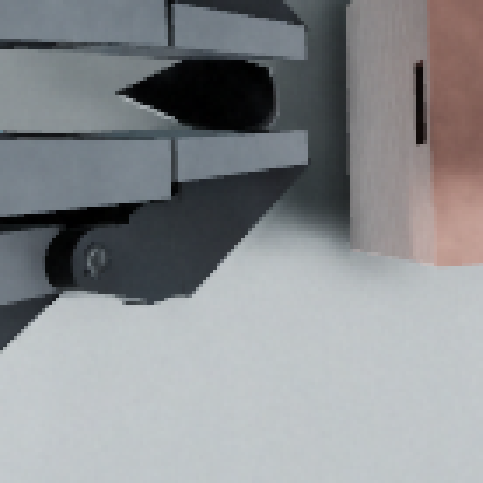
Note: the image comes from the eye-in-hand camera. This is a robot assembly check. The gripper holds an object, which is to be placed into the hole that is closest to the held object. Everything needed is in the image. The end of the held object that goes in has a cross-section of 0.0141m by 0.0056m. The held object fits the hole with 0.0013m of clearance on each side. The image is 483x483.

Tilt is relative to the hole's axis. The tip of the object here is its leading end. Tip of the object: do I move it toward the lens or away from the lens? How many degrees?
Away from the lens, 14°

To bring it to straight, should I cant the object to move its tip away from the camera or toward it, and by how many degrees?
Tip away from the camera, 14°
